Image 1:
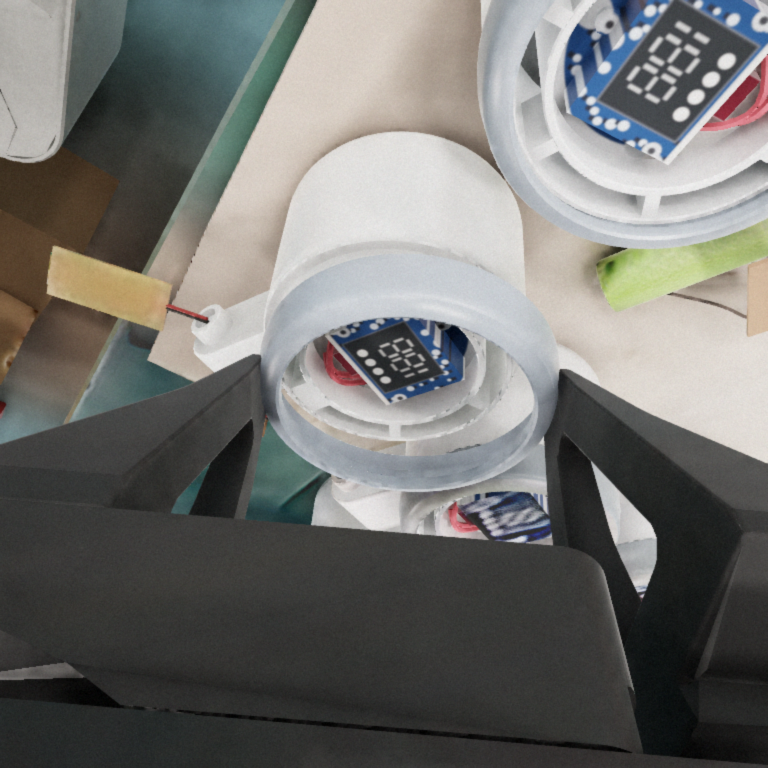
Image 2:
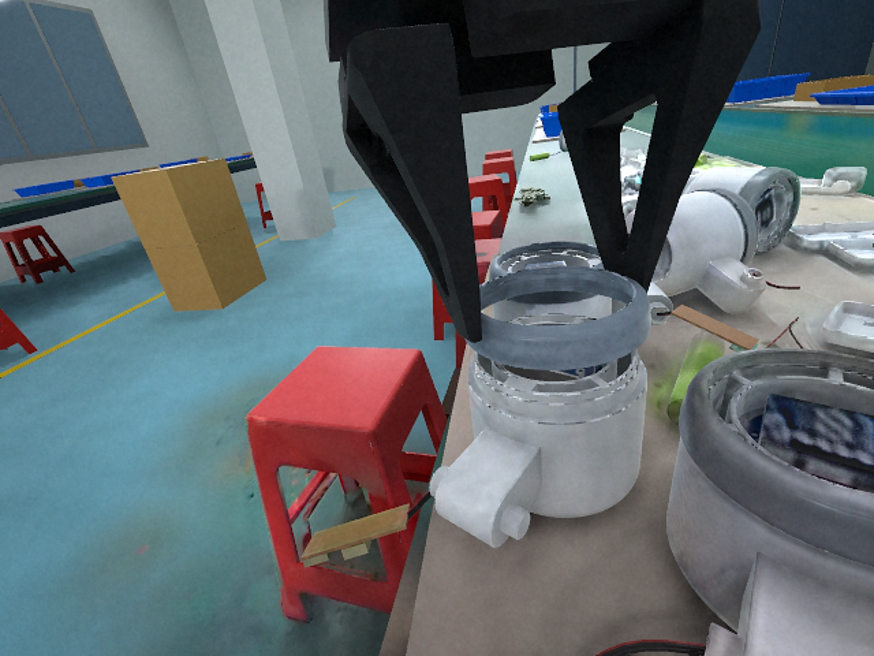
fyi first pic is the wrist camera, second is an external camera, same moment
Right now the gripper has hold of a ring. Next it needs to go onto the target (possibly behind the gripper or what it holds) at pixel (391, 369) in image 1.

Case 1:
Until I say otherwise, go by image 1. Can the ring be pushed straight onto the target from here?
No. Move the ring 4 mm left and 6 mm to the far side. Then push it straight on.
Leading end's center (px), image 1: (408, 370)
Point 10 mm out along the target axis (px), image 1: (387, 405)
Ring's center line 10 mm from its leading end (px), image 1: (405, 407)
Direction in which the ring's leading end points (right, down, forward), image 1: [0.07, -0.73, 0.67]
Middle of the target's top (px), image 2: (551, 347)
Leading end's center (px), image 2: (551, 323)
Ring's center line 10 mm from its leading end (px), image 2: (550, 295)
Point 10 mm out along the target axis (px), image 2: (551, 320)
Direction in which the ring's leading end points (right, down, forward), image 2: [0.15, 0.89, 0.43]
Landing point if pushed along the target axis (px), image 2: (551, 336)
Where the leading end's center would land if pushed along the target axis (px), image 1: (410, 351)
